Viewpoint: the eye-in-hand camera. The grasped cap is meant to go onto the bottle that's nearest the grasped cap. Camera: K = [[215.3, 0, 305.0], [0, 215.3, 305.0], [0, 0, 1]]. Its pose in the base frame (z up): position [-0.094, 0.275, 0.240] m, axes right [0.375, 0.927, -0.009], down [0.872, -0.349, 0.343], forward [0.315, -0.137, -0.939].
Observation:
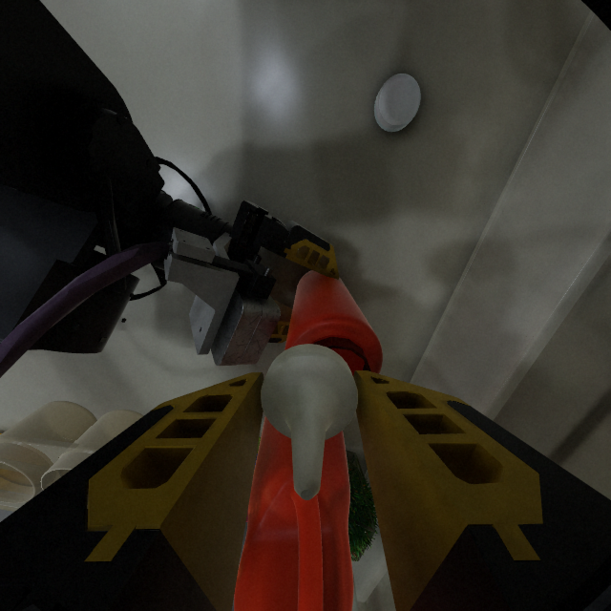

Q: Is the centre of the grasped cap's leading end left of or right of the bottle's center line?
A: left
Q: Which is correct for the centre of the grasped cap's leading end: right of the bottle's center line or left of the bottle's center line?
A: left
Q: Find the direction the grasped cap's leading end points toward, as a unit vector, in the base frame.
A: [0.18, -0.05, -0.98]
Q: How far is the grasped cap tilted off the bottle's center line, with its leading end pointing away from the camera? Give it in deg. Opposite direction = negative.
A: +11
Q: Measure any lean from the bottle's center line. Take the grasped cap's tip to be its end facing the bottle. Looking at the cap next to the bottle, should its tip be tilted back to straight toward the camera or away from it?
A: Its tip should be tilted back toward the camera.
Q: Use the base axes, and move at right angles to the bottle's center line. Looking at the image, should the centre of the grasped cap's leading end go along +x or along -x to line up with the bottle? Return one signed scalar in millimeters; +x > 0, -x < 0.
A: +4.7
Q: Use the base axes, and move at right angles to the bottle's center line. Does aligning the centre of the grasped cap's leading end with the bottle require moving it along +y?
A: yes
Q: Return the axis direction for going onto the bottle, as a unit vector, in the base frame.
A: [0.00, 0.00, -1.00]
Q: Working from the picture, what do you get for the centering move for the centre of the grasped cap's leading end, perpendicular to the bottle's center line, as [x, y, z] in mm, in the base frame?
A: [4.7, 12.0, 0.0]
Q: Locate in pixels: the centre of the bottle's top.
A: (335, 376)
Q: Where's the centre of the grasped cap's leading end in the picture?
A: (309, 384)
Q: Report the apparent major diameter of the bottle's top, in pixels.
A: 71 px
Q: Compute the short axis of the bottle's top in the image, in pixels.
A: 58 px
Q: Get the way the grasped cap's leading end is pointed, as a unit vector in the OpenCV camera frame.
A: [0.03, -0.16, 0.99]
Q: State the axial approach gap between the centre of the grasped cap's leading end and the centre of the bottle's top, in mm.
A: 5.3 mm
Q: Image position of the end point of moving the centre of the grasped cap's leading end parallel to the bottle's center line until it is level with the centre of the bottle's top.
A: (309, 377)
